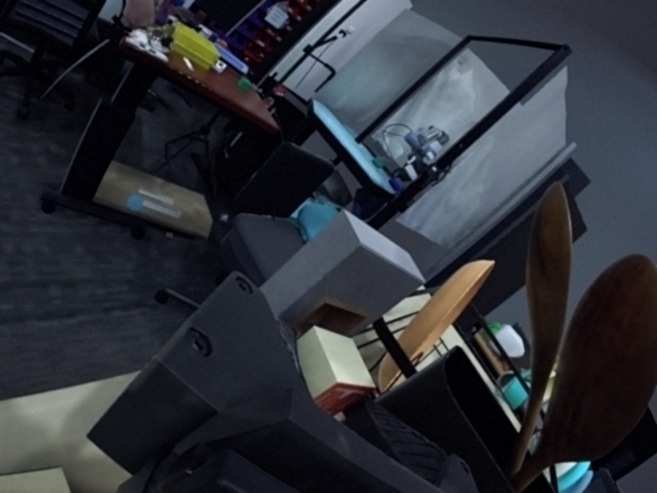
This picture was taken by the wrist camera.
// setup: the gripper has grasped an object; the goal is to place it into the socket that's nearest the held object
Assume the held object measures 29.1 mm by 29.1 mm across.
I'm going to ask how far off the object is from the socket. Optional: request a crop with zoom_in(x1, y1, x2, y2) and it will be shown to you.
zoom_in(230, 250, 430, 450)
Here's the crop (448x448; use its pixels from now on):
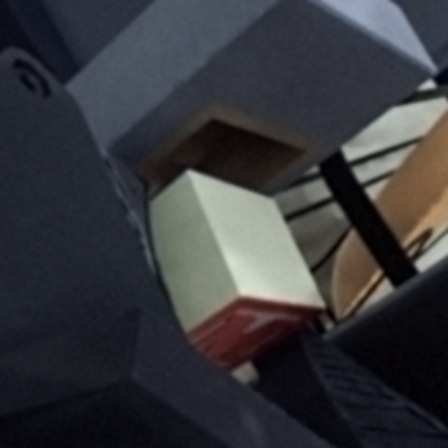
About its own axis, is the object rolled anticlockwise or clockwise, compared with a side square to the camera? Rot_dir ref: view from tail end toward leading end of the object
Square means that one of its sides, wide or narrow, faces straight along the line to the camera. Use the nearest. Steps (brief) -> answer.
Across its leading end, its midline runs from (139, 255) to (232, 182)
Square to the camera, that would run from (121, 244) to (246, 196)
So it's rolled about 33° anticlockwise
So: Anticlockwise
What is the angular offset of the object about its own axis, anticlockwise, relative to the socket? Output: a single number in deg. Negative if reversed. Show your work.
Across its leading end, its midline runs from (139, 255) to (232, 182)
Matched to the socket, that would run from (142, 256) to (229, 181)
So it's rolled about 4° clockwise
So: -4
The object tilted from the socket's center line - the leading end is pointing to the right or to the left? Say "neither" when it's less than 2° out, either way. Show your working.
Leading end at (184, 220)
30 mm back along its center line: (234, 341)
If it were straight, that would be at (225, 347)
The difference has a component of 10.5 px to the right
At about 5.08 px/mm, that's 10.5 / 5.08 = 2.1 mm
Its tail end leans asin(2.1 / 30) = 4° that way, so its leading end points to the left
So: Left
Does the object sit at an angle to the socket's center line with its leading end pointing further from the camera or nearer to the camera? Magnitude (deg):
3° further
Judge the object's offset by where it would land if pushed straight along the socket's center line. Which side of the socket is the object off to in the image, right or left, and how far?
Left, 8.7 mm
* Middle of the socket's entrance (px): (211, 176)
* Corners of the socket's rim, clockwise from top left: (109, 200), (212, 117), (308, 150), (210, 222)
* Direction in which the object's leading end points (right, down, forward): [-0.35, -0.63, 0.69]
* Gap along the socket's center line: 8.7 mm
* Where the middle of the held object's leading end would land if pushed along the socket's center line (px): (173, 187)
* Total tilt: 5°
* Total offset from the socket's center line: 8.7 mm
